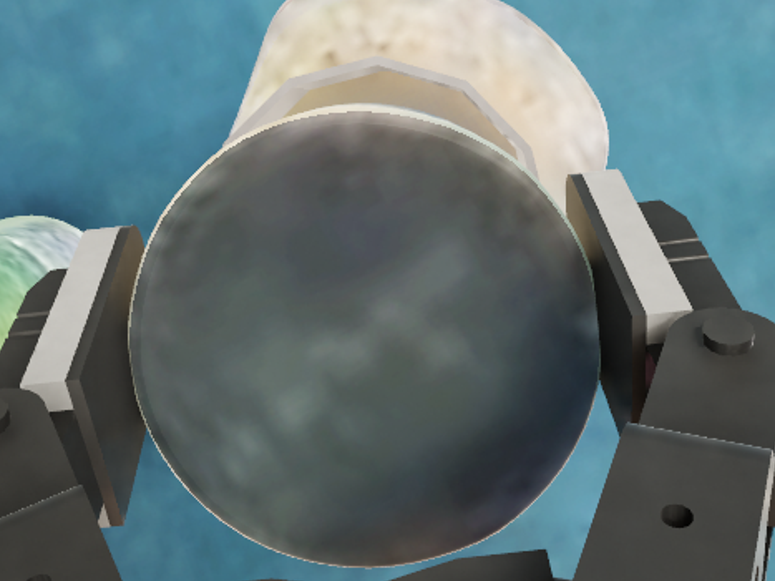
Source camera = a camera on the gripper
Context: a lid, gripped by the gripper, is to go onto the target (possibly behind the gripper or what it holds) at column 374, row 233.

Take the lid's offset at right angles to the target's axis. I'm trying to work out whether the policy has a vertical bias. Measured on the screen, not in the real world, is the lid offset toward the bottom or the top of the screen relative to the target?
Bottom

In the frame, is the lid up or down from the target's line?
It's down from the line in the frame.

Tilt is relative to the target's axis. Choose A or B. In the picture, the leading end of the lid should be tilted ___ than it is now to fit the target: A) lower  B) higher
A

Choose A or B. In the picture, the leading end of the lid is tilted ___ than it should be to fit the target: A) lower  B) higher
B

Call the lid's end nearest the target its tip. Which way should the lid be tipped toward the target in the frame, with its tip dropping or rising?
dropping

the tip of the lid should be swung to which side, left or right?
right

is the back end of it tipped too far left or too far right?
right

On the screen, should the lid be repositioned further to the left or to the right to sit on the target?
It should be repositioned further to the right.
